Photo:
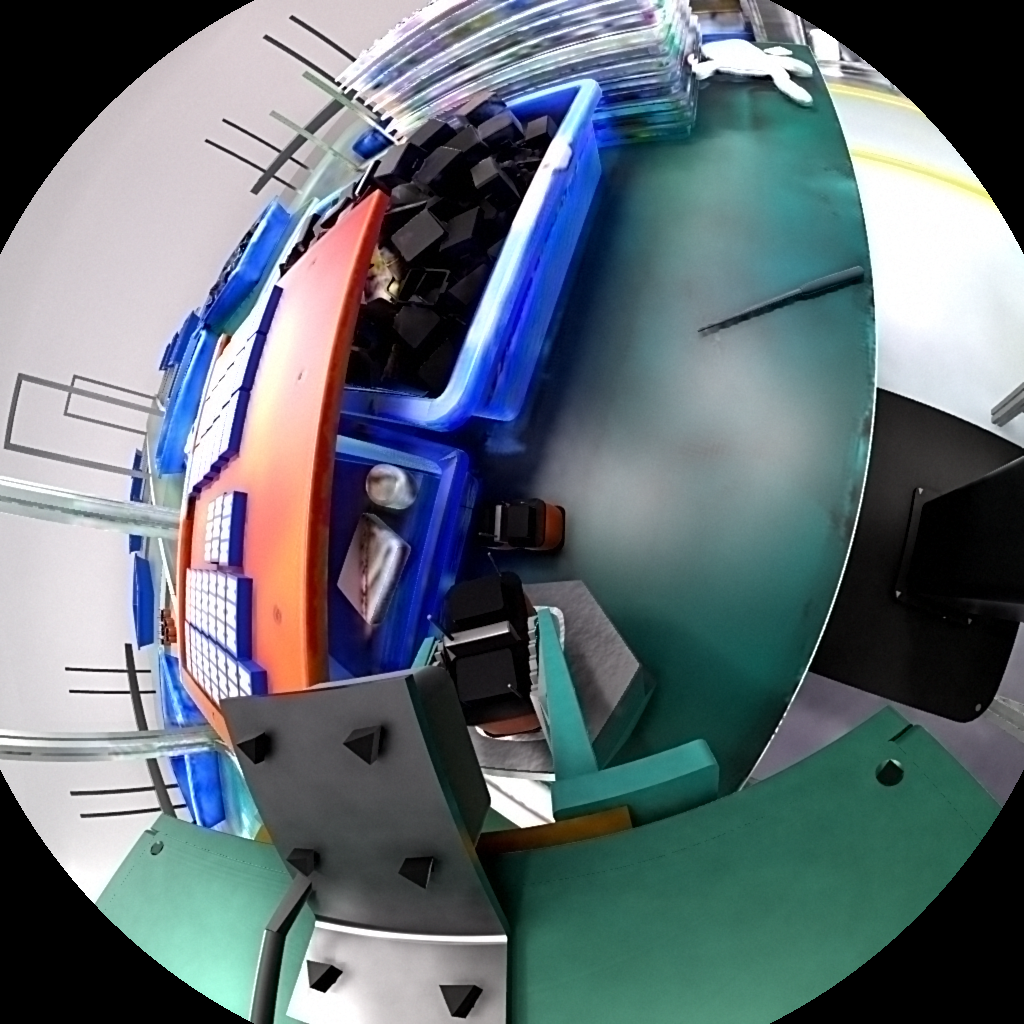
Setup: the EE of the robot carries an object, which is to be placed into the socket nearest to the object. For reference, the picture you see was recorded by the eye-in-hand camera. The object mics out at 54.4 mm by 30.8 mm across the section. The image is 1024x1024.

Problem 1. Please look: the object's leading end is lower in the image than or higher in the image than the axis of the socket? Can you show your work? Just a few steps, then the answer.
Leading end at [511, 669], socket at [520, 669]
Gap along the axis ≈ 11.5 mm
Pushed straight in, it lands at [520, 678]
Its miss has a component of 8.8 px toward the bottom of the picture
Scale that way ≈ 2.18 px/mm
Offset = 8.8 / 2.18 = 4.0 mm
Final answer: Lower
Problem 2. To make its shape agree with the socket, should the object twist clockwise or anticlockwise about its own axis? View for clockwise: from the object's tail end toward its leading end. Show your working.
Across its leading end, its midline runs from [476, 677] to [547, 660]
Matched to the socket, that would run from [477, 668] to [548, 670]
So it's rolled about 15° anticlockwise
Final answer: Clockwise
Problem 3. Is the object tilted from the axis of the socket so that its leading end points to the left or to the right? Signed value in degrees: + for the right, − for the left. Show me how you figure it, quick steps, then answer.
Leading end at [511, 669]
50 mm back along its center line: [466, 618]
If it were straight, that would be at [458, 611]
The difference has a component of 8.4 px to the right
At about 3.16 px/mm, that's 8.4 / 3.16 = 2.7 mm
Its tail end leans asin(2.7 / 50) = 3° that way, so its leading end points to the left
Final answer: -3
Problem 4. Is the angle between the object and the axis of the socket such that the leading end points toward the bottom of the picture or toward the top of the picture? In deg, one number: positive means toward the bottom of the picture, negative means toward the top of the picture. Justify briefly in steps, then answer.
Leading end at [511, 669]
50 mm back along its center line: [466, 618]
If it were straight, that would be at [458, 611]
The difference has a component of 8.1 px toward the bottom of the picture
At about 2.99 px/mm, that's 8.1 / 2.99 = 2.7 mm
Its tail end leans asin(2.7 / 50) = 3° that way, so its leading end points toward the top of the picture
Final answer: -3
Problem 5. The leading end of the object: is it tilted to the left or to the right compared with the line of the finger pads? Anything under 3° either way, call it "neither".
neither
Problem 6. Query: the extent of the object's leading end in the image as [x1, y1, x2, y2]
[470, 603, 561, 740]
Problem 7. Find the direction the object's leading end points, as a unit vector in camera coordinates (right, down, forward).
[0.26, 0.63, 0.73]
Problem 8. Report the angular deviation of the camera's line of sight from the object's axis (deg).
23
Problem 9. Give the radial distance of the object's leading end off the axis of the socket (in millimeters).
4.1
